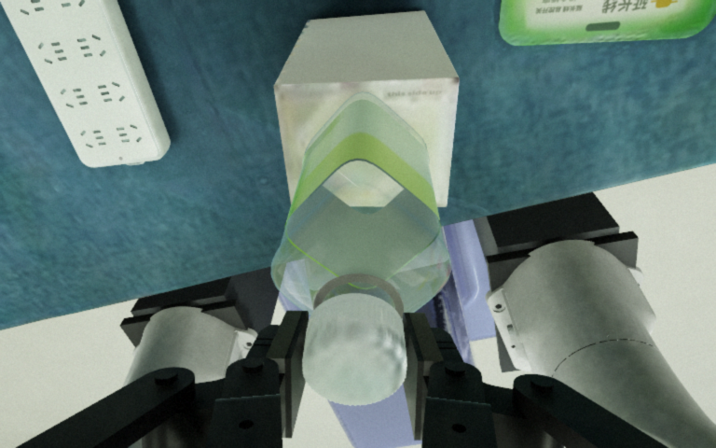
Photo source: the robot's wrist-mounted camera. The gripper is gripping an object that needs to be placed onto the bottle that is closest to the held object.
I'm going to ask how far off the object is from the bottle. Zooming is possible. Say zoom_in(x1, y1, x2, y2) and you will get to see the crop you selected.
zoom_in(260, 210, 460, 410)
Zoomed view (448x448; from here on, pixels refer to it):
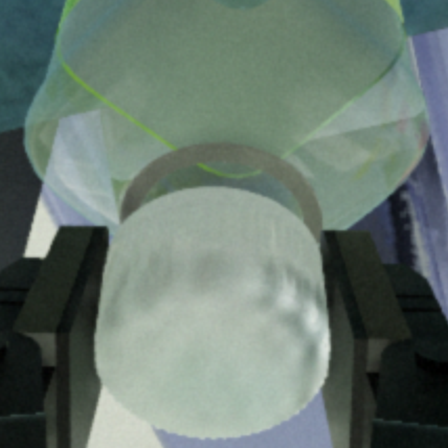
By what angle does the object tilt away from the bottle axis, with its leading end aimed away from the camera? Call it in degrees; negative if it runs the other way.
+3
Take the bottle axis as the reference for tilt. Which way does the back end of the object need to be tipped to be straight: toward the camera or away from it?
The back end needs to be tipped away from the camera.
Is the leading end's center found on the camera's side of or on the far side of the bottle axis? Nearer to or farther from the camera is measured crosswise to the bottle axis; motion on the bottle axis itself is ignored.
Camera's side
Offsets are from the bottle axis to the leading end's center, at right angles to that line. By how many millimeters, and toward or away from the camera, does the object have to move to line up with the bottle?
1.8 mm away from the camera.
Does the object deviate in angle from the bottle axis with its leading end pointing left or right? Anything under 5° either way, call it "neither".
neither
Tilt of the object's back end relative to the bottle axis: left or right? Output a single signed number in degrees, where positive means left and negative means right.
-1
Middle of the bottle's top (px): (220, 226)
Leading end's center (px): (214, 271)
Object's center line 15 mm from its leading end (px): (212, 349)
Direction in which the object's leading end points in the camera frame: [0.01, -0.50, 0.86]
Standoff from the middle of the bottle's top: 11.3 mm
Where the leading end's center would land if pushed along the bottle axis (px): (216, 217)
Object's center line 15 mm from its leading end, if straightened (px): (209, 353)
